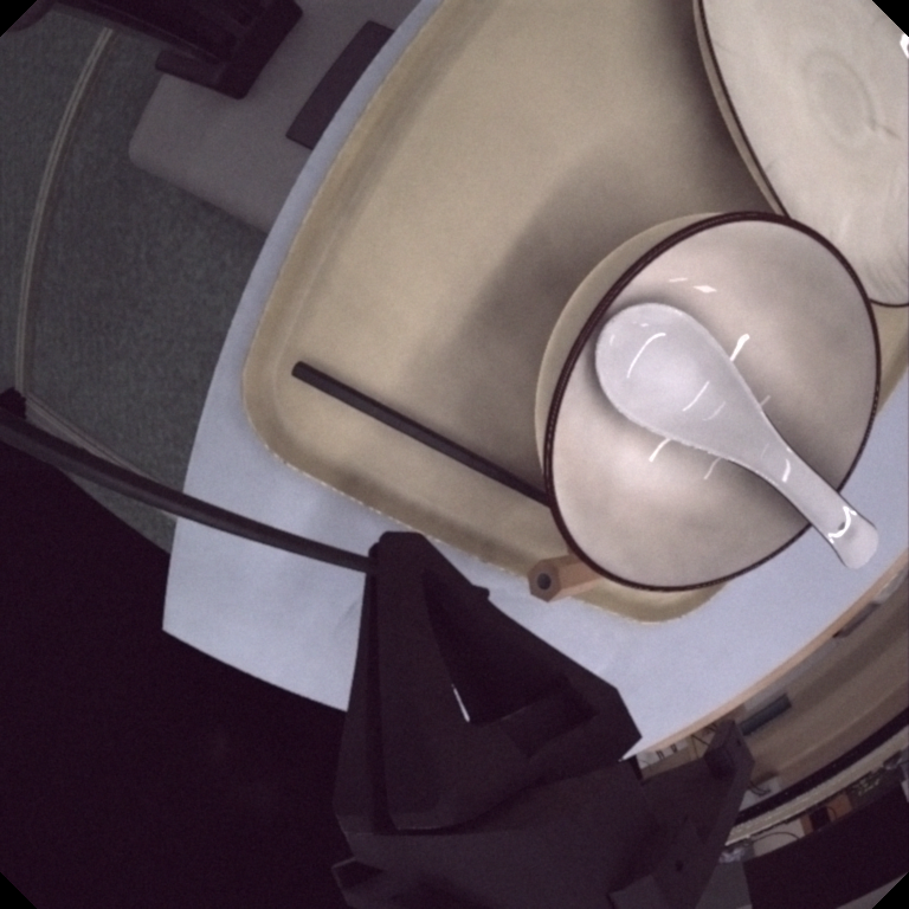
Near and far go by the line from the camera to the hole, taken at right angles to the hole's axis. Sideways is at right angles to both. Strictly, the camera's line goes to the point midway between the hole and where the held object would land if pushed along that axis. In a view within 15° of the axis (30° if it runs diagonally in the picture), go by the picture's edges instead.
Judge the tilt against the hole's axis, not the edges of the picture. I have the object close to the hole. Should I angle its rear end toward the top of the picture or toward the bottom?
Bottom
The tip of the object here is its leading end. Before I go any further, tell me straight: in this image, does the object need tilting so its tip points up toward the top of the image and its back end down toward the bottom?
Yes
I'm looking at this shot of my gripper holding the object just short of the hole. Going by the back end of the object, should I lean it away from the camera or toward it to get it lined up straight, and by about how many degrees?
Toward the camera, 5°
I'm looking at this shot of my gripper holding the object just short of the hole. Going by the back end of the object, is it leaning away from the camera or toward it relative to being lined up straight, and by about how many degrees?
Away from the camera, 5°
